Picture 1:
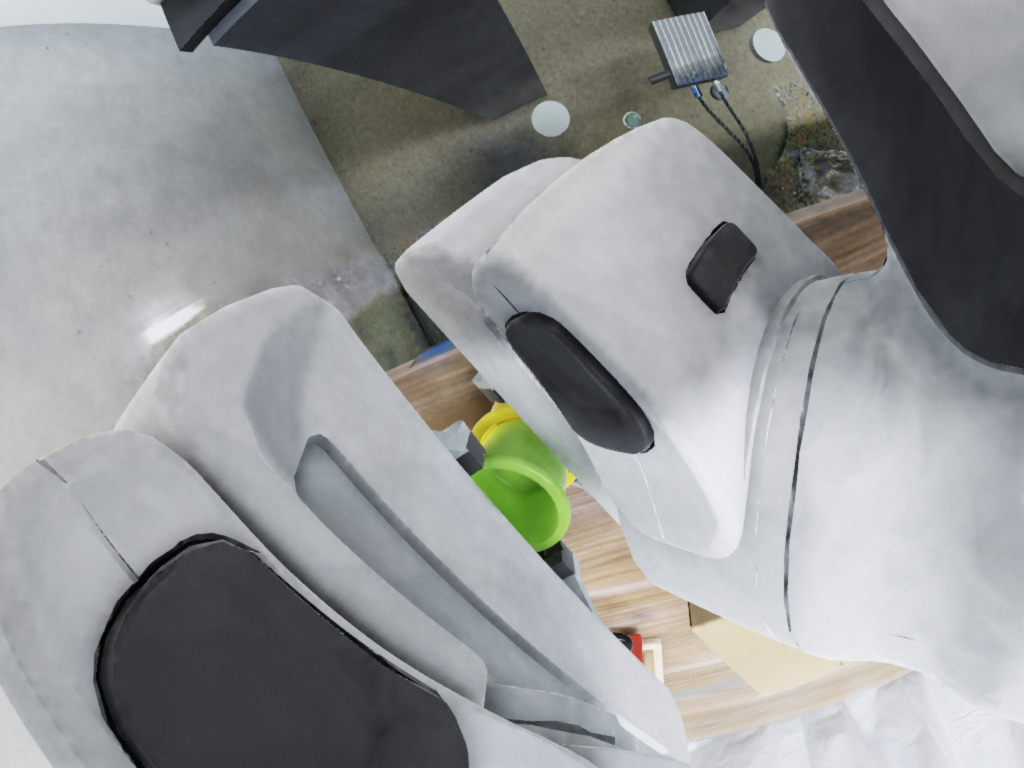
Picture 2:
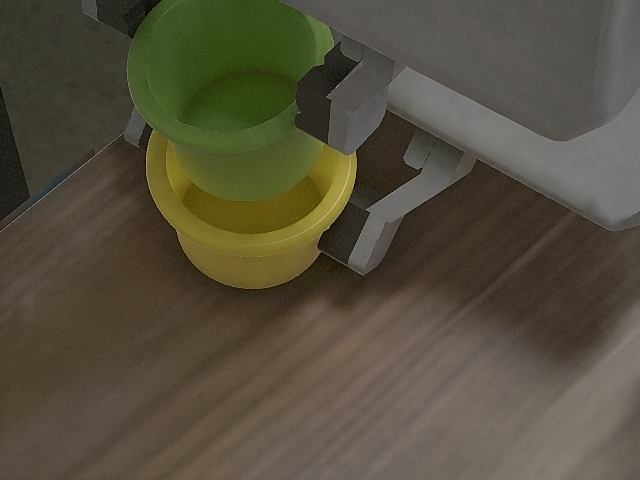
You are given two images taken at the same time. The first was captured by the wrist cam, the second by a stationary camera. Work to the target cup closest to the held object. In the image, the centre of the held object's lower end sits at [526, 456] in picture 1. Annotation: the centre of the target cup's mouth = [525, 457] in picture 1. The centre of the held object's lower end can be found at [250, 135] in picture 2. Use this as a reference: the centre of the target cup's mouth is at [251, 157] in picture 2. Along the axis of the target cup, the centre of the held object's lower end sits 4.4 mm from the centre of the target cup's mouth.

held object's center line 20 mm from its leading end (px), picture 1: [515, 484]
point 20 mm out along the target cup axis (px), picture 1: [519, 486]
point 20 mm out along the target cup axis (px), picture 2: [249, 118]
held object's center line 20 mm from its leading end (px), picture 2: [239, 94]
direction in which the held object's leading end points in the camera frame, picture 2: [0.10, 0.46, 0.88]
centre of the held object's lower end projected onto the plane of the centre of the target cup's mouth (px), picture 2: [250, 143]
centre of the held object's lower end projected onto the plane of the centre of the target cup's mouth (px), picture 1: [527, 450]

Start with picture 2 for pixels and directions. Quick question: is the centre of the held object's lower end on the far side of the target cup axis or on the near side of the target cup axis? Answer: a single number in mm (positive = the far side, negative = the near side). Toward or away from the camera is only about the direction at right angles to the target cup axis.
4

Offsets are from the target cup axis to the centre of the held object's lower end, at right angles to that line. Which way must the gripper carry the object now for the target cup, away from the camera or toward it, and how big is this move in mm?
Toward the camera, 4 mm.

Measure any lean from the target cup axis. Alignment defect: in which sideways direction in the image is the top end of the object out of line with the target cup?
Left

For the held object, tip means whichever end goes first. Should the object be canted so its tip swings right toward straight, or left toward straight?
Left

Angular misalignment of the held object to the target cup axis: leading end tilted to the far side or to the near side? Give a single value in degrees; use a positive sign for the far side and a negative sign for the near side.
-1

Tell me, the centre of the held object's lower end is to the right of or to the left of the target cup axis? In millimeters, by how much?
0 mm

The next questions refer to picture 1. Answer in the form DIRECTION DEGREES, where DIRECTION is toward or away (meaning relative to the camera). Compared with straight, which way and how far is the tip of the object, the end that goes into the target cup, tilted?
away 2

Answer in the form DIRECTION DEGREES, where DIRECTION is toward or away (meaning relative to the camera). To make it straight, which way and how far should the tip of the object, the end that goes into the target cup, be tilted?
toward 2

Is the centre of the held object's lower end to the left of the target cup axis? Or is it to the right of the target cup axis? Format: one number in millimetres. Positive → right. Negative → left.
0
